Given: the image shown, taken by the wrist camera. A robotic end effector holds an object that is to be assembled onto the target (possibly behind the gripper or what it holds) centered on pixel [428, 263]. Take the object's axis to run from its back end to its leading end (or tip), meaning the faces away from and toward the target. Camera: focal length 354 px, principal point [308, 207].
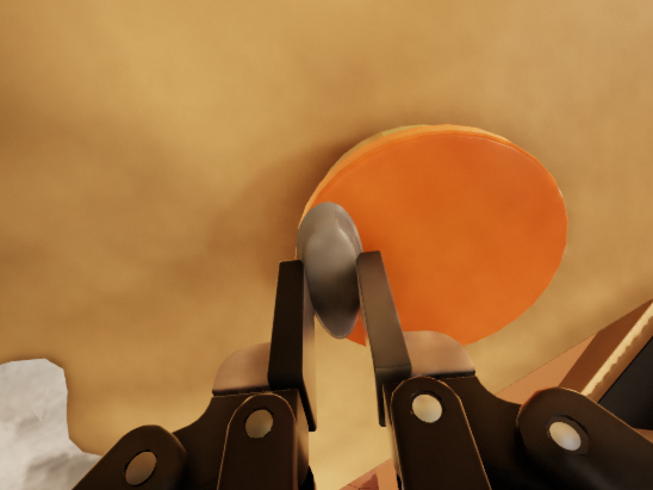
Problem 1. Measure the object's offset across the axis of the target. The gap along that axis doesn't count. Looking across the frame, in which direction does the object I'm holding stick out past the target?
To the left.
